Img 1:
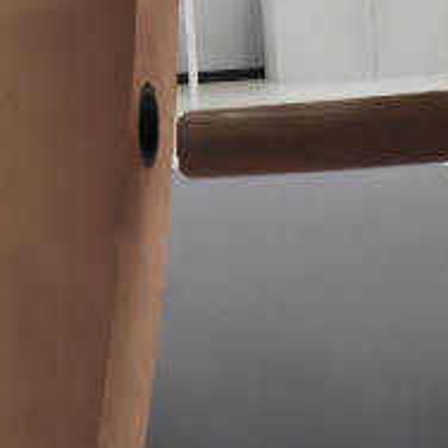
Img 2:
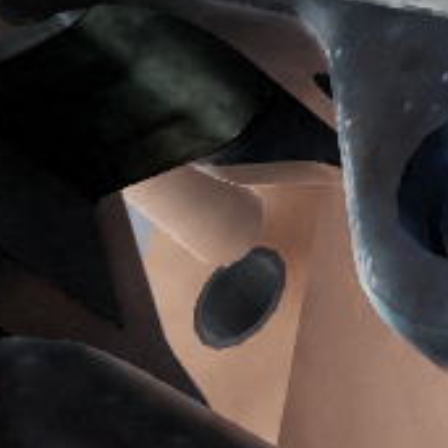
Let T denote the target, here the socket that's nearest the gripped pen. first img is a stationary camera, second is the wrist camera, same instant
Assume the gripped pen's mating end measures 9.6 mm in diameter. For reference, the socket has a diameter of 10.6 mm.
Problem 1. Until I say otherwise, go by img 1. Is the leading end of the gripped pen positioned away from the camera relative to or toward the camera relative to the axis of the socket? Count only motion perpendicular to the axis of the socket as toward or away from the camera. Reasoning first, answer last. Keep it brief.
Img 1: leading end at [180, 145], socket at [149, 125]
Img 2: leading end at [236, 231], socket at [238, 296]
Let g be the gap along the axis, d the offset away from img 1's camera, and s the offset downward in img 1
s ≈ 2.9 mm
In img 1 it looks 4.4 mm out along the axis: 0.96 g + 0.26 d = 4.4
In img 2 it looks -5.0 mm across the axis (down is positive): 0.82 d - 0.57 s = -5.0
Solving: g = 5.7 mm, d = -4.1 mm
Final answer: toward
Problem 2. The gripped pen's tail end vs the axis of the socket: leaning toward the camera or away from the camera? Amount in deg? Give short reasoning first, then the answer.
If it were straight, the gripped pen would be seen about 78° from end-on
It's seen about 80° from end-on
Its tail end leans 80 - 78 = 2° away from the camera, so its leading end points toward the camera
Final answer: away, 2 deg
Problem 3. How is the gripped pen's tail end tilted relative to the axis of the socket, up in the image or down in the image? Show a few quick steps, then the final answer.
Leading end at [180, 145]
30 mm back along its center line: [394, 130]
If it were straight, that would be at [396, 142]
The difference has a component of 11.6 px up in the image
At about 7.68 px/mm, that's 11.6 / 7.68 = 1.5 mm
Its tail end leans asin(1.5 / 30) = 3° that way, so its leading end points down in the image
Final answer: up
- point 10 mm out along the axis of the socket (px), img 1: [215, 124]
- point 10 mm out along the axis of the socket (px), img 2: [183, 244]
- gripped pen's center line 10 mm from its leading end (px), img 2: [176, 182]
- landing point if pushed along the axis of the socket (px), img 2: [267, 261]
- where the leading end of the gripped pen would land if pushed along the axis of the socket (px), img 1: [141, 145]
